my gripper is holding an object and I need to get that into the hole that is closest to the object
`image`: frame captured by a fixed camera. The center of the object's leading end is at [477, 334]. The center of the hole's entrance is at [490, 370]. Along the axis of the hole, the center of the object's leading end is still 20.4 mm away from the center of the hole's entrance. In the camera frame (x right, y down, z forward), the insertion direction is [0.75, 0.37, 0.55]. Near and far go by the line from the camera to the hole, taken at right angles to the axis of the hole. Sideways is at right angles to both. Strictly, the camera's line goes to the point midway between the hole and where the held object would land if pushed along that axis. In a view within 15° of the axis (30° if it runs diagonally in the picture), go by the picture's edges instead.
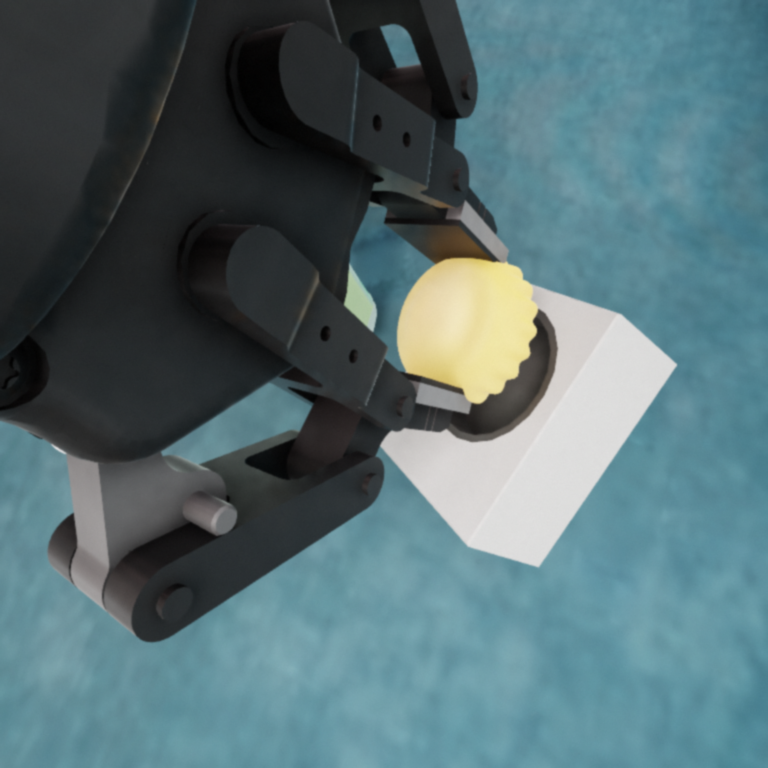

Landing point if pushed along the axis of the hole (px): [517, 360]
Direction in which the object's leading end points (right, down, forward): [0.74, 0.20, 0.64]
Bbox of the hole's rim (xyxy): [440, 308, 550, 434]

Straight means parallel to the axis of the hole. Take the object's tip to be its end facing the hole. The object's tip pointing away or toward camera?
away

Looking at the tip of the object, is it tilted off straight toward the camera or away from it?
Away

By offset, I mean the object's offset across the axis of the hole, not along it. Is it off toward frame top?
Yes

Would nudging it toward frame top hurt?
Yes
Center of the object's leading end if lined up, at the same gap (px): [450, 346]

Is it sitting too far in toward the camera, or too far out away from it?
Too far in toward the camera
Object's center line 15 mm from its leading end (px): [445, 321]

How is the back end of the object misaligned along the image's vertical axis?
Tilted down

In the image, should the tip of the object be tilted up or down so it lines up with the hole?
down
